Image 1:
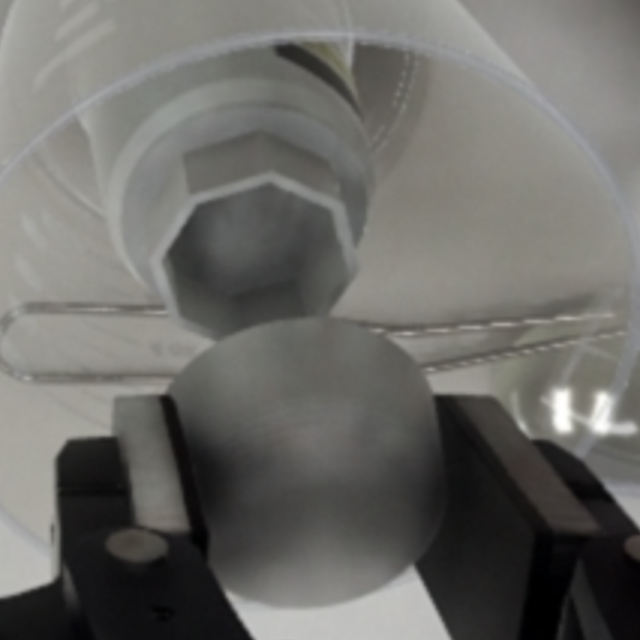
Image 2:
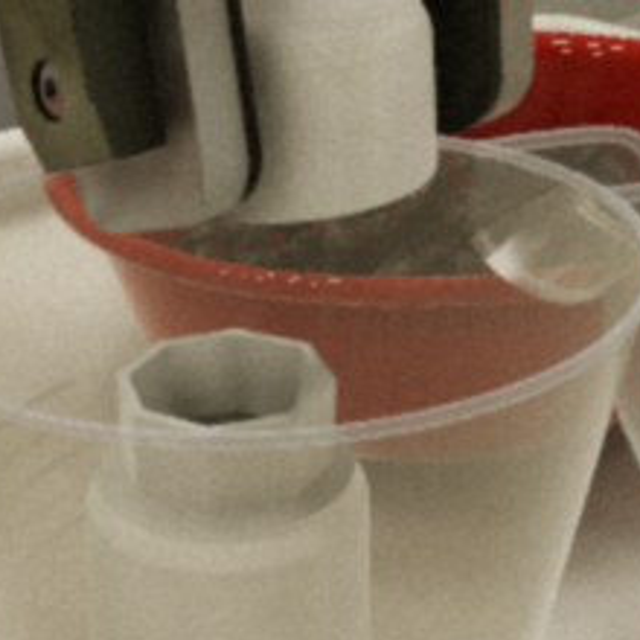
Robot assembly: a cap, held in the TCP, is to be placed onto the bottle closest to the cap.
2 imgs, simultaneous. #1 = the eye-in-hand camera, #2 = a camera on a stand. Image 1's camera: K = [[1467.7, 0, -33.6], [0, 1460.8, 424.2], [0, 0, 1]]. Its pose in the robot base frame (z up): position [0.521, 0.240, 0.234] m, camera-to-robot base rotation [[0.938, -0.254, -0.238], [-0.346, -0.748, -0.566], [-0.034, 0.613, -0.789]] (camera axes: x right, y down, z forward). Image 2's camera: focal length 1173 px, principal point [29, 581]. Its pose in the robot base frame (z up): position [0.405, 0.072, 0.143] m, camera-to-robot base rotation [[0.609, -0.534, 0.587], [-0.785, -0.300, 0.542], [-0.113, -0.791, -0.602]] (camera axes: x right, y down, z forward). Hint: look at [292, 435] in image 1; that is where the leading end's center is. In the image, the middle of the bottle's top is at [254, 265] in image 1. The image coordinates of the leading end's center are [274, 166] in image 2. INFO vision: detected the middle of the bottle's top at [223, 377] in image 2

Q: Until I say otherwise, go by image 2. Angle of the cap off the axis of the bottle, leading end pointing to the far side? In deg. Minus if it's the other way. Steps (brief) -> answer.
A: If it were straight, the cap would be seen about 71° from end-on
It's seen about 72° from end-on
Its back end leans 72 - 71 = 1° to the far side, so its leading end points to the near side
=> -1

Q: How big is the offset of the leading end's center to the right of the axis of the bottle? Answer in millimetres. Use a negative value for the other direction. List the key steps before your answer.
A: Leading end at [274, 166], bottle at [223, 377]
Gap along the axis ≈ 26.3 mm
Pushed straight on, it lands at [271, 390]
Its miss has a component of 48.6 px right
Scale that way ≈ 8.51 px/mm
Offset = 48.6 / 8.51 = 5.7 mm
=> 5.7

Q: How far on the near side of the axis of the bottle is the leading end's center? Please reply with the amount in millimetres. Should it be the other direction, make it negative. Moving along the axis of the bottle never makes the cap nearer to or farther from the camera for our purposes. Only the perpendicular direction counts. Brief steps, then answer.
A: Image 2: leading end at [274, 166], bottle at [223, 377]
Image 1: leading end at [292, 435], bottle at [254, 265]
Let g be the gap along the axis, d the offset away from image 2's camera, and s the offset to the right in image 2
s ≈ 5.7 mm
In image 2 it looks 21.4 mm out along the axis: 0.88 g + 0.47 d - 0.01 s = 21.4
In image 1 it looks -0.1 mm across the axis (right is positive): 0.85 d + 0.53 s = -0.1
Solving: g = 26.3 mm, d = -3.7 mm
=> 3.7

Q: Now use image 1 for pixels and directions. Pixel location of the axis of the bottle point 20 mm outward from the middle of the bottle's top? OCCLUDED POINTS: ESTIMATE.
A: [275, 356]

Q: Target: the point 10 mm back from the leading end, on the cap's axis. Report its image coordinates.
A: [305, 491]

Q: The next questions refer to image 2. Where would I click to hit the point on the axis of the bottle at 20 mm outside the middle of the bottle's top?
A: [220, 215]

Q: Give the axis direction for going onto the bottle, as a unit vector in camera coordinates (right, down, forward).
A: [0.11, 0.79, 0.60]

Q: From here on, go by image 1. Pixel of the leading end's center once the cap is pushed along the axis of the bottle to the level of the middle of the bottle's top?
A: [263, 309]
